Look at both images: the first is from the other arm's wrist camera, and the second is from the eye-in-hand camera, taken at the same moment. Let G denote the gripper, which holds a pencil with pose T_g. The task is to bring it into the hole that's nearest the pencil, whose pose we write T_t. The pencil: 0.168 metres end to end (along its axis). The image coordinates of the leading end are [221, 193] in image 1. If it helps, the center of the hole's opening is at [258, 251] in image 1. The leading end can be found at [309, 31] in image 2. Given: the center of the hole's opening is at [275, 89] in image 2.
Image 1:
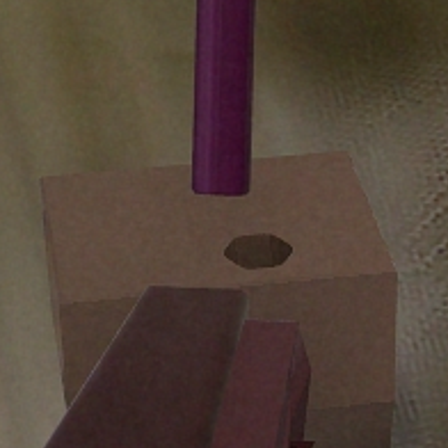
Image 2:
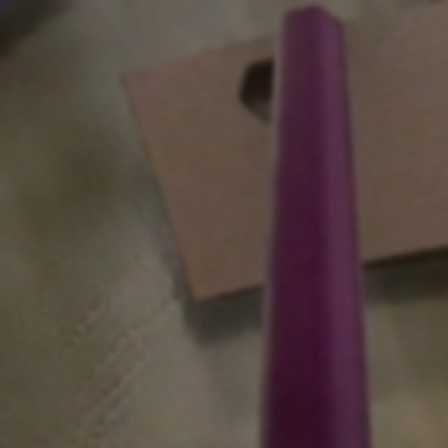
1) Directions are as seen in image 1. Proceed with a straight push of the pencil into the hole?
No. Tilt the pencil's rear end 3° left and 26° towards the camera, pivoting on its leading end. Shift the pencil 5.1 mm right and 7.1 mm away from the camera. Then push it straight in.
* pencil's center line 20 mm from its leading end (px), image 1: [225, 48]
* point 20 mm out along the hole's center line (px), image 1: [255, 129]
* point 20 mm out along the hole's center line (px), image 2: [273, 82]
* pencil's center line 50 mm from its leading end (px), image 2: [311, 201]
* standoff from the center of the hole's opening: 13.7 mm
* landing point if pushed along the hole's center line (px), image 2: [308, 39]
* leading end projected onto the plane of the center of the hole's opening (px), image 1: [223, 277]
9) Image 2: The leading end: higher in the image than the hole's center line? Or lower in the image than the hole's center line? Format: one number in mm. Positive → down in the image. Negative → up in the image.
-7.6
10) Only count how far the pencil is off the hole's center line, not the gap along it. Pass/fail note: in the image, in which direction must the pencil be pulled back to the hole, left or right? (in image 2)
Left
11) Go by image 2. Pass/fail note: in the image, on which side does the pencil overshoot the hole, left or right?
Right
